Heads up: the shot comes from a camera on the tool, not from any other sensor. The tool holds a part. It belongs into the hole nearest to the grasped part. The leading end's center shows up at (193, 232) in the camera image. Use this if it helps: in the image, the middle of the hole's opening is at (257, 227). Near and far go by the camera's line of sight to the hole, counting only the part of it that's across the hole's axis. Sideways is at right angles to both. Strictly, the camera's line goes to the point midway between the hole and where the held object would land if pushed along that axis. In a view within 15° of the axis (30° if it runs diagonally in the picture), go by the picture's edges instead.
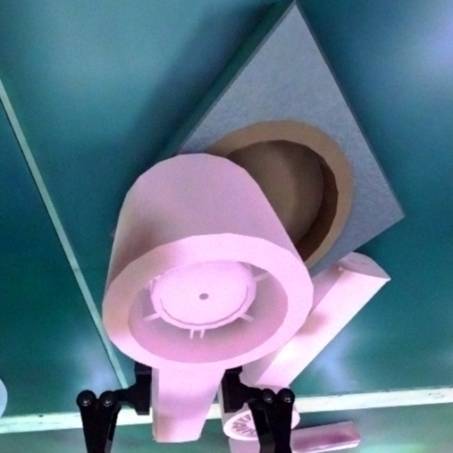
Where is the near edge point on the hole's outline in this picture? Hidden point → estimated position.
(241, 146)

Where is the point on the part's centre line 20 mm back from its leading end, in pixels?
(198, 263)

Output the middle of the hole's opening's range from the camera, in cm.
12.5 cm

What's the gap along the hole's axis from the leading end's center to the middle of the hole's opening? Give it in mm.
3.4 mm

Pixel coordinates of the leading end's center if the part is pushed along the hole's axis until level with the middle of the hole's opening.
(193, 228)

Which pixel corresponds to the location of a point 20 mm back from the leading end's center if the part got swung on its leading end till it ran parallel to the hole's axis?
(197, 261)

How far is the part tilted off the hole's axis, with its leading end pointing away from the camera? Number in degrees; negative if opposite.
-3

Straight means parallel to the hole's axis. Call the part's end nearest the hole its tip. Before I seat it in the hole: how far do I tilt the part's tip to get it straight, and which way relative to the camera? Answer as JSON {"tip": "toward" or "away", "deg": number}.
{"tip": "away", "deg": 3}

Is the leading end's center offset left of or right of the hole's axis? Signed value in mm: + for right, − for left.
-25.9

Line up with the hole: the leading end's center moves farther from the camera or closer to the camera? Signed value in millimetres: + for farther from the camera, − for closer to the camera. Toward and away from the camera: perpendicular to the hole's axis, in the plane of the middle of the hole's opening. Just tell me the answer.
10.1

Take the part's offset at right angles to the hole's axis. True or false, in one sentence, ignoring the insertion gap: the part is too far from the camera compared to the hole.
False, it is not too far from the camera.
